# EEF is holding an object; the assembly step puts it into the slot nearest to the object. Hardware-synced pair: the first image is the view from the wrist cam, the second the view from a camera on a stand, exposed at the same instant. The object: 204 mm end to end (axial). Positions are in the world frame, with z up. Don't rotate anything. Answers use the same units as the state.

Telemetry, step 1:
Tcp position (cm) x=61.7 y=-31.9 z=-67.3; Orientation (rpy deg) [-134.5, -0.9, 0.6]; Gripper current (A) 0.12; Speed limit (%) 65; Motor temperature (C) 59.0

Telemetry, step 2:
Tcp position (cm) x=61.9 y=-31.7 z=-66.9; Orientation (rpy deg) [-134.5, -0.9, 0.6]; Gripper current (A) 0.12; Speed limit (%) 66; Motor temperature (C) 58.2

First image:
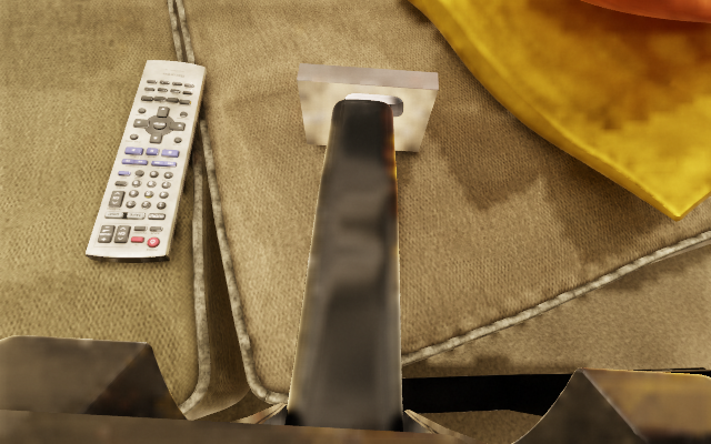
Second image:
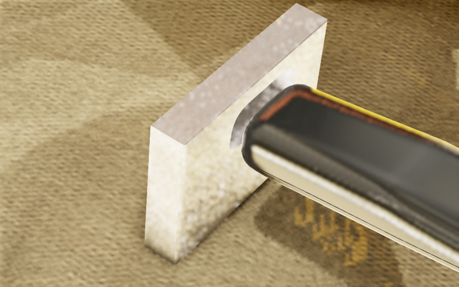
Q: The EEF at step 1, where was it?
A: x=61.7 y=-31.9 z=-67.3
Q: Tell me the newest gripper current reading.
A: 0.12 A
